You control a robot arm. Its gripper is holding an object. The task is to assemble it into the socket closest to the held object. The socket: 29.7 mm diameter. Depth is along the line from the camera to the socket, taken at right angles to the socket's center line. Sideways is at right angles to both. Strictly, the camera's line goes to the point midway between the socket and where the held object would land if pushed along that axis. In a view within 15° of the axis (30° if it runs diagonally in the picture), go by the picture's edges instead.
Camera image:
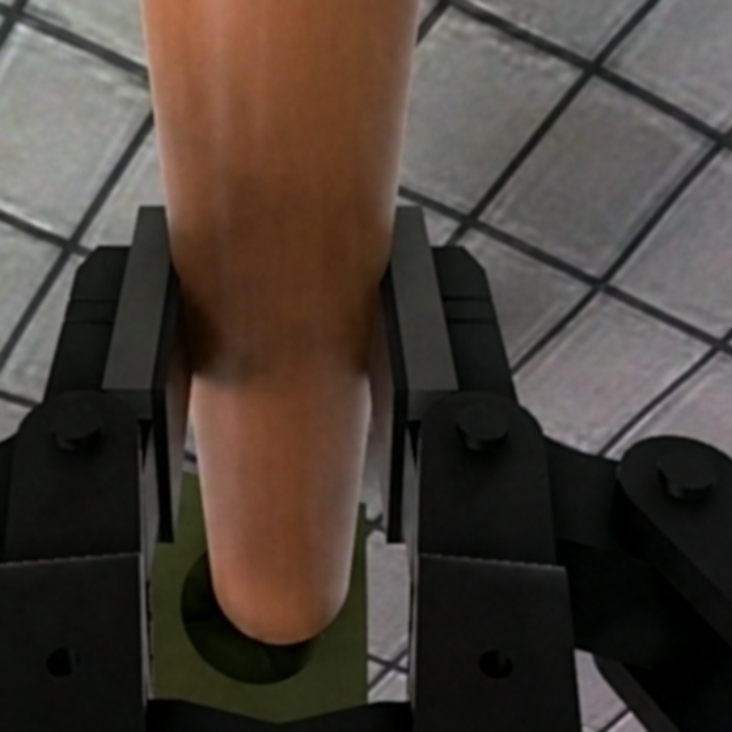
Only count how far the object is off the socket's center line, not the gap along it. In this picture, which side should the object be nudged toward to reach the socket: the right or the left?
It should be nudged toward the left.

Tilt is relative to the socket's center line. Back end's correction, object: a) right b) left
a

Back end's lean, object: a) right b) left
b

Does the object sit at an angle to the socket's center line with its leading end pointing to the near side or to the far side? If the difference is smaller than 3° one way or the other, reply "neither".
Far side

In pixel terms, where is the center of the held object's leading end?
x=280, y=574

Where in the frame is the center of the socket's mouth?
x=253, y=608

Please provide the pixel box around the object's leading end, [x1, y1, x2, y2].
[212, 507, 348, 645]

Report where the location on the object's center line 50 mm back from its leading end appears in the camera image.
x=281, y=473

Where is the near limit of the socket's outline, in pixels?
x=219, y=672

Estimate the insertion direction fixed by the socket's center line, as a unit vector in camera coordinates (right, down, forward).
[-0.23, 0.71, 0.66]

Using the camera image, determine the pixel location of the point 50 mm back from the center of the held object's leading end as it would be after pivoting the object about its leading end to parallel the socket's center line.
x=354, y=436

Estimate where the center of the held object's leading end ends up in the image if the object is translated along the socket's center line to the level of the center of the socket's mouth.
x=259, y=614
